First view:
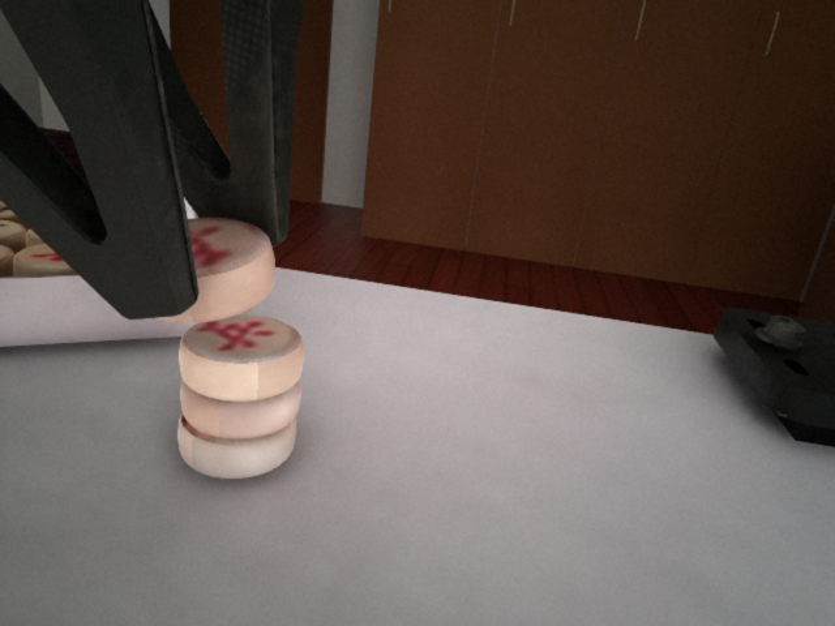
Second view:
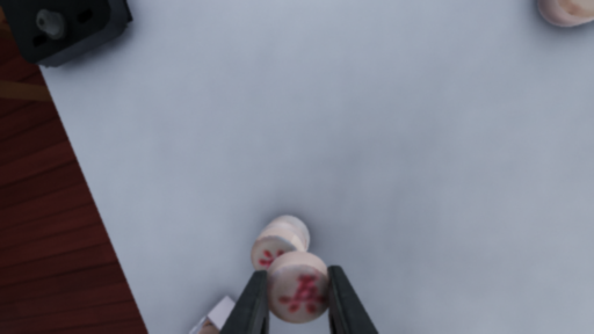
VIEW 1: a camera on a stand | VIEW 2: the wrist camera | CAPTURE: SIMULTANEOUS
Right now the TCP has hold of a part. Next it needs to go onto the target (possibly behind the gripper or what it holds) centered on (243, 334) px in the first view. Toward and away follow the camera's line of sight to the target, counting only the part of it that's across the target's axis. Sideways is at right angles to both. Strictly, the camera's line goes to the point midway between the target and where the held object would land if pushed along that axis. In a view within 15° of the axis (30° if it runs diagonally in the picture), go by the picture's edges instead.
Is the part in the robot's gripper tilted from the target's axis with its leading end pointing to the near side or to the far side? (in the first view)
far side

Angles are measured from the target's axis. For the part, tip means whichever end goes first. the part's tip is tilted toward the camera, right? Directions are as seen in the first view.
no

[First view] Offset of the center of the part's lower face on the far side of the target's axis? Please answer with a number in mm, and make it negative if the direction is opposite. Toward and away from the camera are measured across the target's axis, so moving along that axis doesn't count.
-12

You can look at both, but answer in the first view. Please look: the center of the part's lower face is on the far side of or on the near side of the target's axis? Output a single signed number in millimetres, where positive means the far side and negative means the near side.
-12

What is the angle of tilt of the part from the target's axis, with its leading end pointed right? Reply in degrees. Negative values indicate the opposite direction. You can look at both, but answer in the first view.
7

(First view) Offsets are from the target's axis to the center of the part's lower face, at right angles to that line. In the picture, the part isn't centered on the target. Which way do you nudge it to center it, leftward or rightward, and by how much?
Rightward, 7 mm

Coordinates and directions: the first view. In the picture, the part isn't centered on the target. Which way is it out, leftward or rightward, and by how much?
Leftward, 7 mm
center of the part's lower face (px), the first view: [205, 290]
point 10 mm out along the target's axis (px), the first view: [243, 292]
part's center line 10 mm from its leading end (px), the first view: [197, 242]
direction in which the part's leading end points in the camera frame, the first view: [-0.02, 0.85, 0.53]
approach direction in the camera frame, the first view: [-0.11, 0.92, 0.37]
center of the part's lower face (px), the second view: [297, 278]
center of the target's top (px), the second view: [275, 260]
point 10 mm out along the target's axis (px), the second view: [268, 272]
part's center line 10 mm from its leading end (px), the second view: [298, 295]
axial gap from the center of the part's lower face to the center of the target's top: 15 mm
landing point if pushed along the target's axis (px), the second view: [303, 258]
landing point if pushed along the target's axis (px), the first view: [206, 361]

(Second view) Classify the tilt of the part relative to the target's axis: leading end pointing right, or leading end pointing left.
left

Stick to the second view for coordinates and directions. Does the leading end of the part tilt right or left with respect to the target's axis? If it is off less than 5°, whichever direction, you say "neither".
left

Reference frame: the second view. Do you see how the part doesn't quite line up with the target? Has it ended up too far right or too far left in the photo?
It's ended up too far right.

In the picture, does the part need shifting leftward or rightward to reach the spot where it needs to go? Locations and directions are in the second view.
It needs shifting leftward.
